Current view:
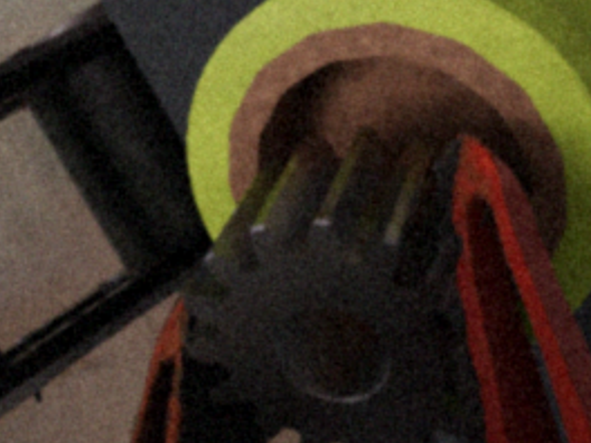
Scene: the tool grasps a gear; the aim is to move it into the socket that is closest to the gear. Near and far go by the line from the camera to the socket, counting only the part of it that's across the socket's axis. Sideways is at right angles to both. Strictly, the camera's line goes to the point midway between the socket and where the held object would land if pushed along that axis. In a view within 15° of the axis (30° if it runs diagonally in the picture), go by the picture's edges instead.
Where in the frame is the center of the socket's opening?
[389, 188]
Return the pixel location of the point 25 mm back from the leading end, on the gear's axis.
[331, 354]
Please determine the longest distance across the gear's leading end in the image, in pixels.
272 px
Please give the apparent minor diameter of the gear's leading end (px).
219 px
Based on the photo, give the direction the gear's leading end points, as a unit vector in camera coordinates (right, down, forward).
[0.21, -0.43, 0.88]
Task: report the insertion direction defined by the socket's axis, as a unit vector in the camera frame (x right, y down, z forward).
[0.27, -0.38, 0.89]
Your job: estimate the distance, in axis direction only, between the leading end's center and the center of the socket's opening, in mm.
1.6 mm
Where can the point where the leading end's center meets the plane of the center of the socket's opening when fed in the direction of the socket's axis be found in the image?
[374, 239]
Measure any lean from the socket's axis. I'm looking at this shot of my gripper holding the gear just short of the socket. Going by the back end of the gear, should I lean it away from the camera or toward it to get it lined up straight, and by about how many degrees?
Toward the camera, 2°
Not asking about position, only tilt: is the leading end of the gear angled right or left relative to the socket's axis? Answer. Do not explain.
left
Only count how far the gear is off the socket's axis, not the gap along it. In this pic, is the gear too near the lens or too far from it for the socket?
Too far
